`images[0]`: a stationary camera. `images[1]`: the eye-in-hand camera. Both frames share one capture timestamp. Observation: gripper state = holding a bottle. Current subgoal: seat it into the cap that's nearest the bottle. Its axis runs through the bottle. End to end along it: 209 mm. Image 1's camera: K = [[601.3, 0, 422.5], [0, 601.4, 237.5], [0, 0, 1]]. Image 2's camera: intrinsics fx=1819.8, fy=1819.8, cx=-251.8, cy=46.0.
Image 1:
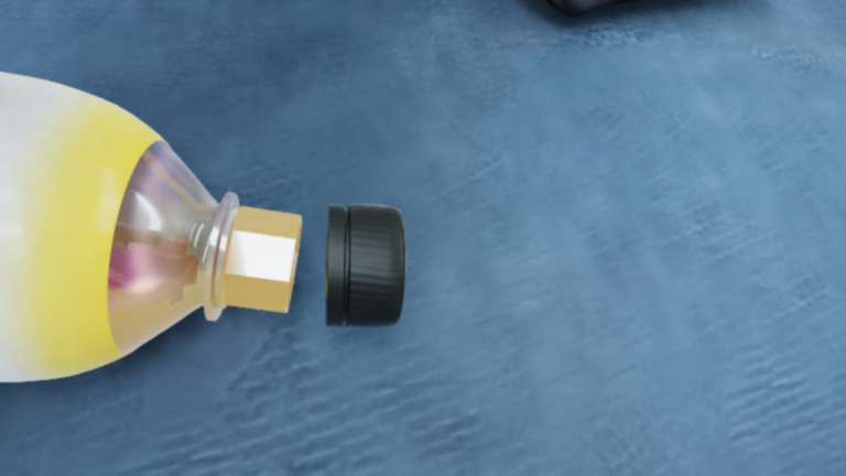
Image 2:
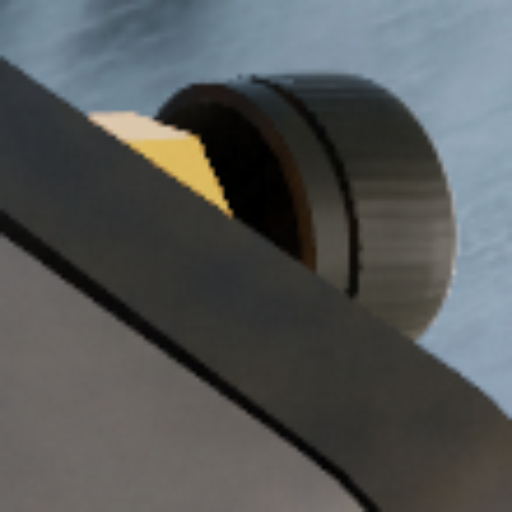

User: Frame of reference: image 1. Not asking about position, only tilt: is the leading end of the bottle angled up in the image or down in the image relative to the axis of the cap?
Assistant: Down
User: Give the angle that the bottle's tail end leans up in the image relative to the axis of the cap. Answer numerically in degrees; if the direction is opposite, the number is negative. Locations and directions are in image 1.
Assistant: 7
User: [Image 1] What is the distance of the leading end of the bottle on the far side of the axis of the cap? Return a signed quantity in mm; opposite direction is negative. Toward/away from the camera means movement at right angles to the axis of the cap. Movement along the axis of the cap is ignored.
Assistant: 0.2
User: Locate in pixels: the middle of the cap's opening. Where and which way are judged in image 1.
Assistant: (326, 265)
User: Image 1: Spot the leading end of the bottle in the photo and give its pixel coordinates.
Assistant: (294, 265)
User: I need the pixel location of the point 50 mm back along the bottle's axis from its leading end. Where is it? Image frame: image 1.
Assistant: (66, 234)
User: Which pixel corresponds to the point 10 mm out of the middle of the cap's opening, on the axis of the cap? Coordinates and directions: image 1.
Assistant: (283, 265)
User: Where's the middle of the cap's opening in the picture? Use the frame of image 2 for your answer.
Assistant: (216, 232)
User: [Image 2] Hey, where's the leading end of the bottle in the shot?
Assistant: (149, 239)
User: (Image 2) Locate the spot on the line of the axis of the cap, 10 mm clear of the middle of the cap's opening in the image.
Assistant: (127, 244)
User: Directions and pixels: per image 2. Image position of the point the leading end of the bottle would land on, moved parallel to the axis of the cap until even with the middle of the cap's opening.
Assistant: (216, 230)
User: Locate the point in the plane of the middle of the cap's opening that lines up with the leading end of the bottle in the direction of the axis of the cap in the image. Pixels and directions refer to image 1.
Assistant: (326, 265)
